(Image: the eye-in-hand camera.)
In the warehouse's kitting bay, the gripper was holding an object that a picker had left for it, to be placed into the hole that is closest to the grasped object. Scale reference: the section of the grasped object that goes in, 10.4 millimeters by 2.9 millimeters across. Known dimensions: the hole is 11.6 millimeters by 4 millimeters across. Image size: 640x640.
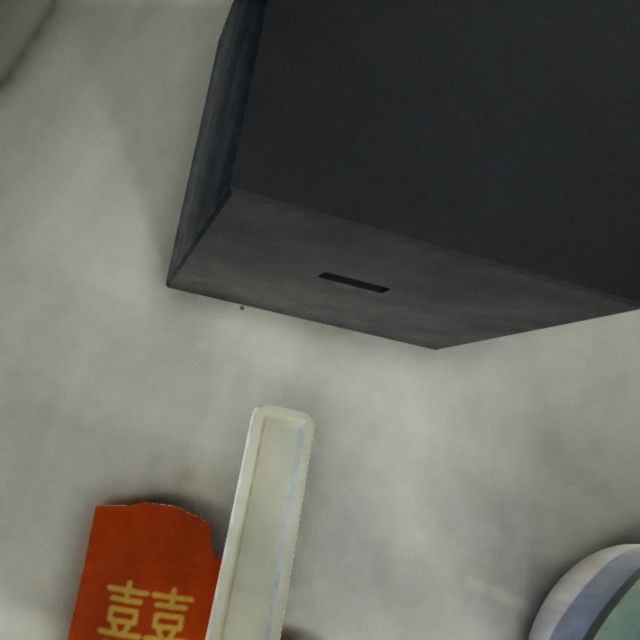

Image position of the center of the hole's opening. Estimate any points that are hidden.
(354, 282)
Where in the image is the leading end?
(285, 409)
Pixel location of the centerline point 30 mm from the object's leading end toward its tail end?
(246, 615)
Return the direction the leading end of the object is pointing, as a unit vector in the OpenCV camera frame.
[0.17, -0.95, 0.25]
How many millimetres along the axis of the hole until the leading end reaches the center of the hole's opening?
21.7 mm
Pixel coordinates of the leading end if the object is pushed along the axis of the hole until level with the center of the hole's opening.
(309, 274)
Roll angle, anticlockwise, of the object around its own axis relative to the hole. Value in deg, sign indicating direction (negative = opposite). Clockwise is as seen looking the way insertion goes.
5
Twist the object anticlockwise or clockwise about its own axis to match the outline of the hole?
clockwise
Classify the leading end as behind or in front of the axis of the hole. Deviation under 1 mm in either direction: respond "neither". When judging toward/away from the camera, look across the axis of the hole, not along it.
neither
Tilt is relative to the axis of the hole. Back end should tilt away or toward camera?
away
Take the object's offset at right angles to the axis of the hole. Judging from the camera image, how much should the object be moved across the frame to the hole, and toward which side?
7.3 mm toward the right
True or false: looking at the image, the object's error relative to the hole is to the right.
False
